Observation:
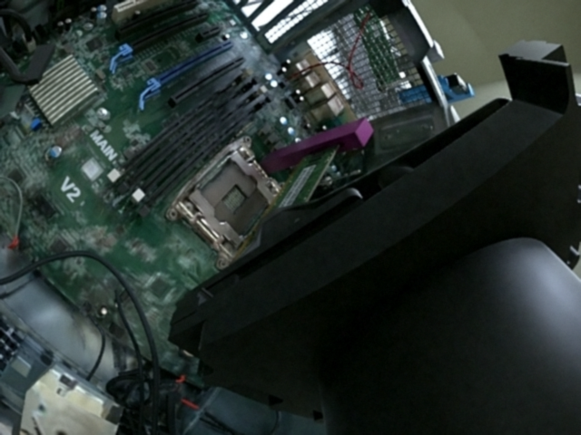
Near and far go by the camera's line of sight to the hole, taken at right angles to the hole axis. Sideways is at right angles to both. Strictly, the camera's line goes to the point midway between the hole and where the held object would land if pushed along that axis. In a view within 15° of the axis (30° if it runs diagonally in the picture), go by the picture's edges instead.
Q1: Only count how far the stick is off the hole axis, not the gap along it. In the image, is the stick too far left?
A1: Yes

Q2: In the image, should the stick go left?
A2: No

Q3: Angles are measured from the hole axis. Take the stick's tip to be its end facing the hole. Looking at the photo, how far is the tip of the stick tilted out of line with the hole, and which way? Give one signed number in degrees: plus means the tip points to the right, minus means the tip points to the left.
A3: -4°

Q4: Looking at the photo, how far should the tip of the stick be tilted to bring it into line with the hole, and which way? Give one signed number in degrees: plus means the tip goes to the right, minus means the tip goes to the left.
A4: 4°

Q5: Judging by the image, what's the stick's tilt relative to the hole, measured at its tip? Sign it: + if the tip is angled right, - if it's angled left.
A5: -4°

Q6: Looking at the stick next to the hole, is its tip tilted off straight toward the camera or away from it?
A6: Its tip is tilted off away from the camera.
